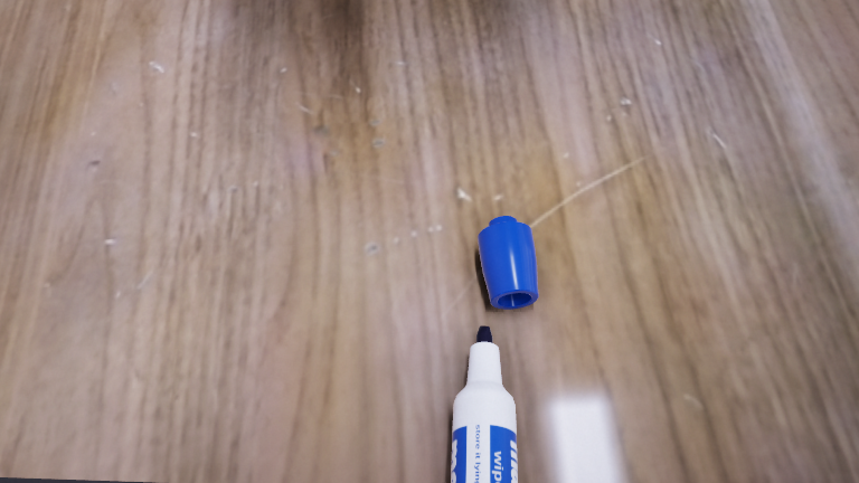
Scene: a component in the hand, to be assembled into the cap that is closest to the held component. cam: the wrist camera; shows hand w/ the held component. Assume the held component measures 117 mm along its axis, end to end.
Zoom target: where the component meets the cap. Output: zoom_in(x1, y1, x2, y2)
zoom_in(430, 270, 610, 450)
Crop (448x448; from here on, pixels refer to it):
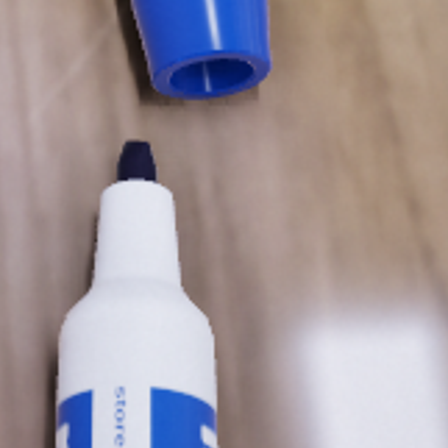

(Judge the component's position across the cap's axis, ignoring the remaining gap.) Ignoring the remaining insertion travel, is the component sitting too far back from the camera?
Yes.

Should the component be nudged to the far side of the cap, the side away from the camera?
No

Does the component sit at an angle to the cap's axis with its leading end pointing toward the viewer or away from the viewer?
Away

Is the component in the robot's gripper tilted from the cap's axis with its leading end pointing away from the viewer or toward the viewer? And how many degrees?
8.8 deg away

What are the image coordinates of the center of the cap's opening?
[211, 77]

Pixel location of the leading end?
[132, 136]

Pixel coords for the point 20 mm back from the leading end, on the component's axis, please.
[132, 283]

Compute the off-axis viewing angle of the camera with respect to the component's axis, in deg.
61.1

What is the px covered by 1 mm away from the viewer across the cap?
3.0

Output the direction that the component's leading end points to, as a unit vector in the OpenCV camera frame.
[0.05, -0.81, 0.59]

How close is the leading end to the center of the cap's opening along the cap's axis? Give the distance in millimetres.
5.3 mm

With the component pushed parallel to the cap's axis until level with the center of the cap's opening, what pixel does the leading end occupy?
[127, 97]

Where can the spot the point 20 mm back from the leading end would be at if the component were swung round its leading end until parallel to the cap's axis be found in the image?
[152, 290]
